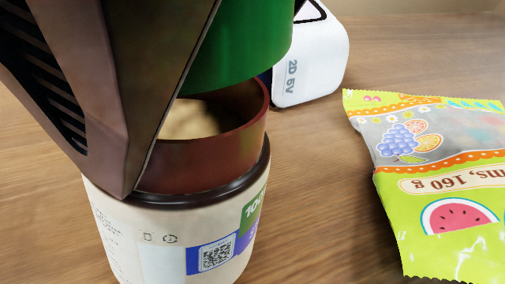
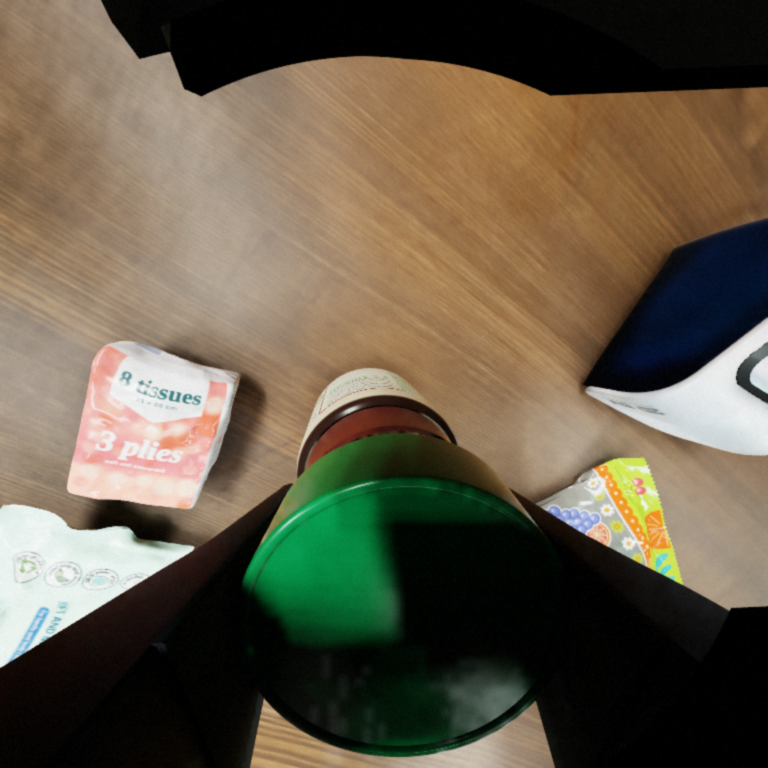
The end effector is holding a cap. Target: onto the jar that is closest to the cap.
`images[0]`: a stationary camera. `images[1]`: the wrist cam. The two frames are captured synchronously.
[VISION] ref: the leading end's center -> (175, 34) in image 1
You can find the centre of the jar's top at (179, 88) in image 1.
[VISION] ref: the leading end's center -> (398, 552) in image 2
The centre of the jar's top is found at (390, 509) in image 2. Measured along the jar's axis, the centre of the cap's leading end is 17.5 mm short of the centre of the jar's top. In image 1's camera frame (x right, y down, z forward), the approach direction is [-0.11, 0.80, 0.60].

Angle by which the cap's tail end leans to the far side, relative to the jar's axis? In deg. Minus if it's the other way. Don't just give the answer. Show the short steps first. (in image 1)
If it were straight, the cap would be seen about 71° from end-on
It's seen about 68° from end-on
Its tail end leans 71 - 68 = 3° to the near side, so its leading end points to the far side
Answer: -3
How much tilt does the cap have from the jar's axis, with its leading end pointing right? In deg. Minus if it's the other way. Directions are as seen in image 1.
+7
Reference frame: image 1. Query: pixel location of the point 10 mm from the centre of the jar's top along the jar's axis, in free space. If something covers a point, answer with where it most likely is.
(178, 58)
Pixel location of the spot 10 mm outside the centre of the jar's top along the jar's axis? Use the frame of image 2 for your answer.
(395, 532)
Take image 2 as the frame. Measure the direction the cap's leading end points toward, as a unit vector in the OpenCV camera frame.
[-0.02, -0.18, 0.98]
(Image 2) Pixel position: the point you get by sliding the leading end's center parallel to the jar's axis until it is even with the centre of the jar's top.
(388, 508)
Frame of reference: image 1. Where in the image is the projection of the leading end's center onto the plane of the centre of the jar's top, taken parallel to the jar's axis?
(177, 88)
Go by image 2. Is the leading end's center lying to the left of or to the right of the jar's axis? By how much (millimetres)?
0.5 mm left
